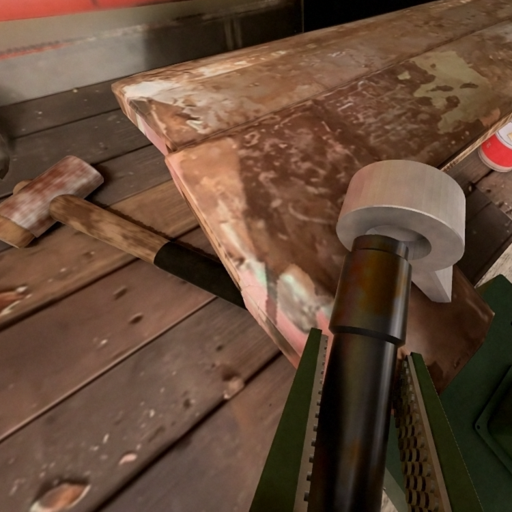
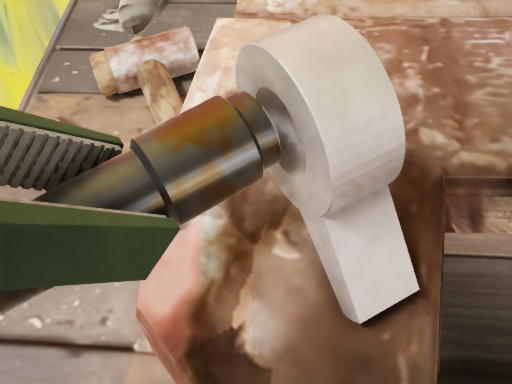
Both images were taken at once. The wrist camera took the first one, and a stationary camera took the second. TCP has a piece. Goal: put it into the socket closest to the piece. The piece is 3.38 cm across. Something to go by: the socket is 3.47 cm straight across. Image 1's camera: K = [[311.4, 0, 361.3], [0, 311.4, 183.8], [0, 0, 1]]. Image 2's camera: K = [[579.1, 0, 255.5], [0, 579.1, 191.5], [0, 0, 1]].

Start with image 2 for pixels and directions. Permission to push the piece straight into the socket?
No. Tilt the piece's tail end 4° toward the top of the picture, pivoting on its leading end. Move the piece 5.2 mm toward the bottom of the picture and 6.2 mm nearer to the camera. Then guide it straight in.
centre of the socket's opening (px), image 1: (397, 244)
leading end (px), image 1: (381, 244)
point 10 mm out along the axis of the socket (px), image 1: (394, 261)
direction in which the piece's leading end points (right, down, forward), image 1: [0.18, -0.80, 0.57]
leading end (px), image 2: (263, 125)
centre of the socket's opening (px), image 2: (279, 133)
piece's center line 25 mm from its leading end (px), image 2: (203, 157)
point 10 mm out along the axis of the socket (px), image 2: (254, 144)
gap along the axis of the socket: 2.2 mm
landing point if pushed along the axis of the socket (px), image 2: (268, 122)
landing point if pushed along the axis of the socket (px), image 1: (381, 240)
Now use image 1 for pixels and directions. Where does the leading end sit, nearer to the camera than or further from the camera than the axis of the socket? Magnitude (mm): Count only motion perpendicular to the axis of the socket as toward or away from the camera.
0.4 mm nearer
